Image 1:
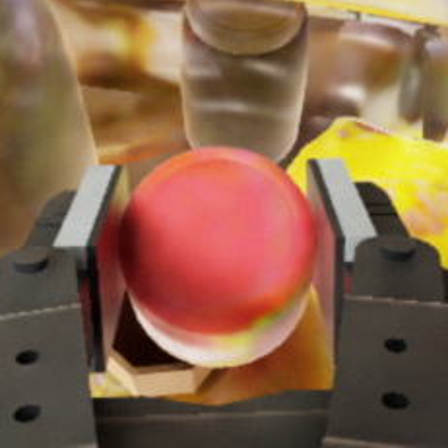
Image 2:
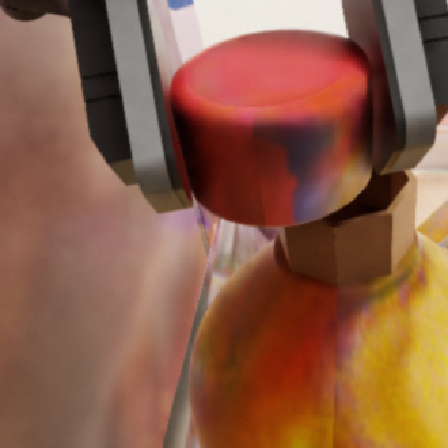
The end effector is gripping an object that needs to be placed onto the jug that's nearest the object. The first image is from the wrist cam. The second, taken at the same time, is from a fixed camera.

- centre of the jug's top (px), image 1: (158, 300)
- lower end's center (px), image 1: (219, 275)
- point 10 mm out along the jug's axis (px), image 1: (155, 281)
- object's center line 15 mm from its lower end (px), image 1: (218, 244)
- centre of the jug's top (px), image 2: (341, 179)
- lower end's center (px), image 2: (280, 173)
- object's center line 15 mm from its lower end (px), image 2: (271, 103)
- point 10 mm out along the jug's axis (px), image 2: (338, 137)
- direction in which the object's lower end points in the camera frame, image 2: [0.13, 0.69, 0.71]
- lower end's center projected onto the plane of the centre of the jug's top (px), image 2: (284, 197)
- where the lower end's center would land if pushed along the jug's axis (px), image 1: (219, 287)

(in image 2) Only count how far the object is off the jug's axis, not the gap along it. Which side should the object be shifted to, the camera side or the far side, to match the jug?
The far side, 4.1 mm.

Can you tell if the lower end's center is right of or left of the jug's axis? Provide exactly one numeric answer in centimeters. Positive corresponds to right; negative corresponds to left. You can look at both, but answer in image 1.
1.26

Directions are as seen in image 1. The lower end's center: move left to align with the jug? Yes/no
yes
